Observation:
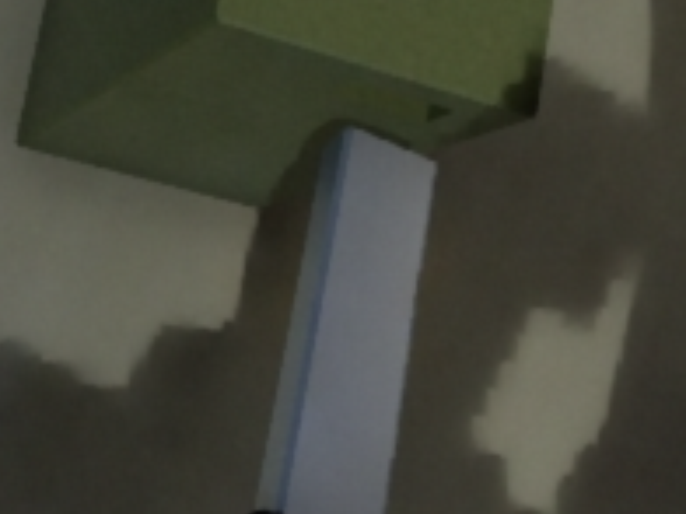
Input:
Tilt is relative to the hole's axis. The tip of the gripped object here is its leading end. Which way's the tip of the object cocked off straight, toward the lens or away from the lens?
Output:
Away

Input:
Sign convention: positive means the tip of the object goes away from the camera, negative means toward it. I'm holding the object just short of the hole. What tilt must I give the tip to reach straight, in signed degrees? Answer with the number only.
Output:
-18.6

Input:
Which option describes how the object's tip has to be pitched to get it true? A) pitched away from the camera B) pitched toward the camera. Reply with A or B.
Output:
B
